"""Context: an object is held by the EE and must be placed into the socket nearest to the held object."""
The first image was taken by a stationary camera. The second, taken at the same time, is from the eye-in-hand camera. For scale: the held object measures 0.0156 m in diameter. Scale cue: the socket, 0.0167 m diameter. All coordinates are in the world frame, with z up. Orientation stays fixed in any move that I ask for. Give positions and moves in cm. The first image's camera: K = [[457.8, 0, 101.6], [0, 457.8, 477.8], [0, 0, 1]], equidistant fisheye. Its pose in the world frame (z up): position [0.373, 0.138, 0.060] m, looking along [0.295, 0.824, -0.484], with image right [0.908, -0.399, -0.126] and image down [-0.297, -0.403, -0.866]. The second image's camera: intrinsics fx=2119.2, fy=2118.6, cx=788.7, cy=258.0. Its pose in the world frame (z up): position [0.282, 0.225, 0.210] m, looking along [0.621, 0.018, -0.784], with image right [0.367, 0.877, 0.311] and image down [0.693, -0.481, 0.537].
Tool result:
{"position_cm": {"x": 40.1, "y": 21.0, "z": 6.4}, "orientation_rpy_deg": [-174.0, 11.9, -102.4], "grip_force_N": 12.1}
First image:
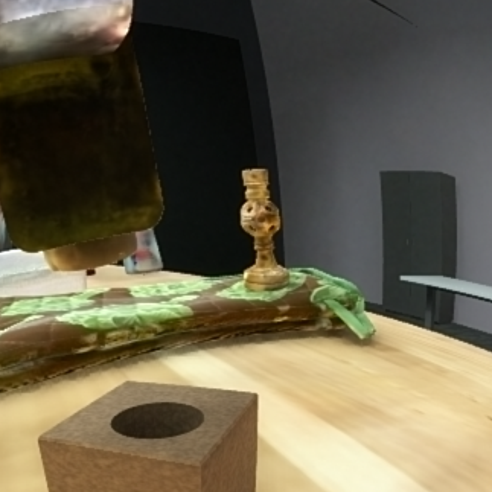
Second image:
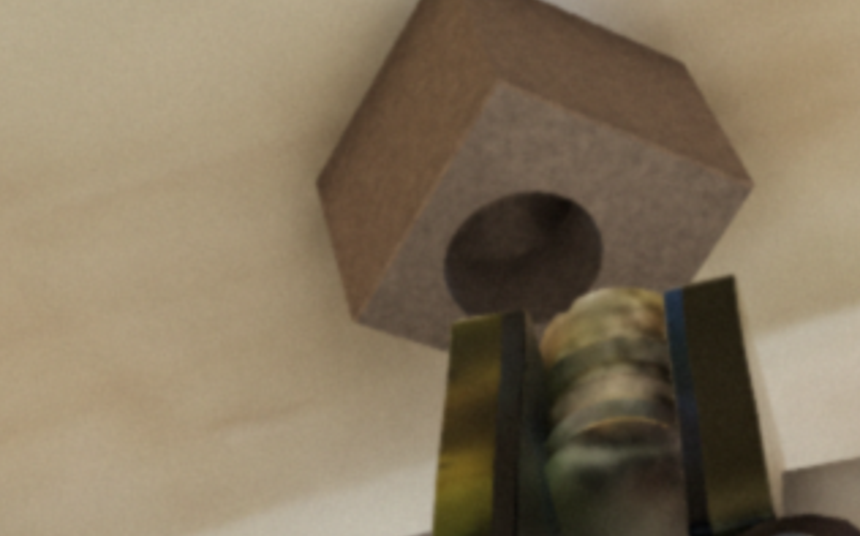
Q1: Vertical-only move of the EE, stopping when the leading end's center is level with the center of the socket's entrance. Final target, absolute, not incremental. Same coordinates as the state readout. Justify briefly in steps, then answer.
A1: Now at {"x": 40.1, "y": 21.0, "z": 6.4}
Move by {"x": 0.0, "y": 0.0, "z": -2.8}
x: 40.1 + 0.0 = 40.1
y: 21.0 + 0.0 = 21.0
z: 6.4 - 2.8 = 3.6
Final answer: {"x": 40.1, "y": 21.0, "z": 3.6}
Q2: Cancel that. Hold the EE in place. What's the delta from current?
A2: {"x": 0.0, "y": 0.0, "z": 0.0}
